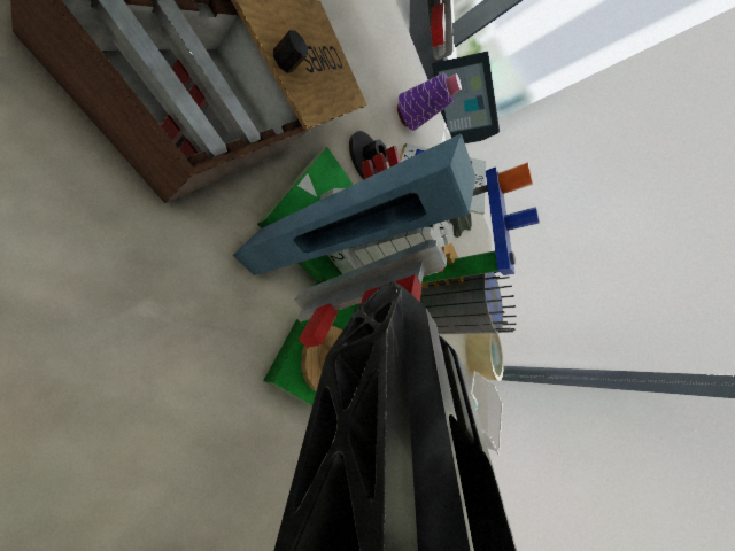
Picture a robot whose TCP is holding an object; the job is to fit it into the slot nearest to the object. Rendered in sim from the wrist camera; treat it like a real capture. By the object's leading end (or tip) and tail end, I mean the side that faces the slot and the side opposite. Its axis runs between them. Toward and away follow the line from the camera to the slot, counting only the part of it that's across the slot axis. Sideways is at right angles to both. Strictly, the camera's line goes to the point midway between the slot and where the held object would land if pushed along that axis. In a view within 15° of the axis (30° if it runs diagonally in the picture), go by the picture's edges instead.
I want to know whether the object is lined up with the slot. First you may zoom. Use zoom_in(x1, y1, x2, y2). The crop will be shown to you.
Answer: zoom_in(200, 80, 560, 440)
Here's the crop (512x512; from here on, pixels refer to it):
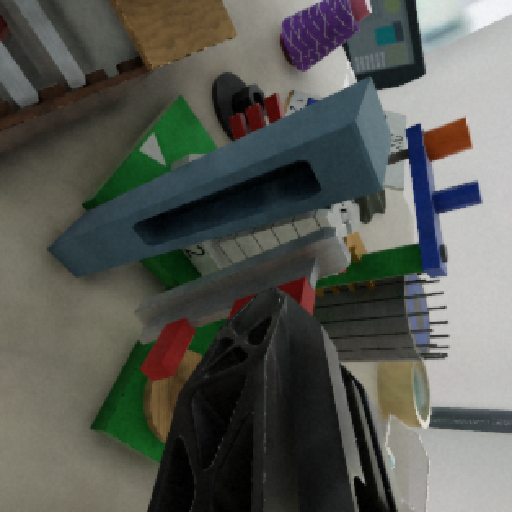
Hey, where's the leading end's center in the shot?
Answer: [230, 282]
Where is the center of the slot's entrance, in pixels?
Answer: [211, 211]
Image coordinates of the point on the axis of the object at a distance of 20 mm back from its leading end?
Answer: [212, 321]
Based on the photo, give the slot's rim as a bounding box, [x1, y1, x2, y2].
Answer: [129, 157, 323, 247]
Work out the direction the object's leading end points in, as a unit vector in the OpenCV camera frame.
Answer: [0.25, -0.59, 0.77]
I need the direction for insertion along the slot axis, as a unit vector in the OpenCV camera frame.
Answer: [0.35, -0.69, 0.63]
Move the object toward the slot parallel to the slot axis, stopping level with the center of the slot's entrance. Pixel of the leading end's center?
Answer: [248, 245]
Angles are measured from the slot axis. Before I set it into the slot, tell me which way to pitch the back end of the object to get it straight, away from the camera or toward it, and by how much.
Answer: Away from the camera by 12°
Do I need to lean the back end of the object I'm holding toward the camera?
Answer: No.
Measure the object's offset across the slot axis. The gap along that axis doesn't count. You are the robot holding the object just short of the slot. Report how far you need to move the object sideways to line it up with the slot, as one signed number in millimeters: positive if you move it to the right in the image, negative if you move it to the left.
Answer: -18.2 mm
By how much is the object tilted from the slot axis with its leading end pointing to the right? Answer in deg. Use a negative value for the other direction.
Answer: -1
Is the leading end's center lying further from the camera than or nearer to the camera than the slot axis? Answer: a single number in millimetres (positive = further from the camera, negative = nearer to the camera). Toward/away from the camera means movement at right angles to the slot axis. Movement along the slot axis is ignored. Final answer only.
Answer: 4.9
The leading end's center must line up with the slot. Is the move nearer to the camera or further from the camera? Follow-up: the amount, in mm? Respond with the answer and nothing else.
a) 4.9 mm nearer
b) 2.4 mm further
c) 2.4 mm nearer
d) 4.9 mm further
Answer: a
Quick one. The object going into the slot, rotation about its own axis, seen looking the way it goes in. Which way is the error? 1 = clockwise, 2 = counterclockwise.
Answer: 2
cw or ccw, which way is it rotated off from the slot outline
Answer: ccw
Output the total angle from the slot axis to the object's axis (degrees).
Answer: 12
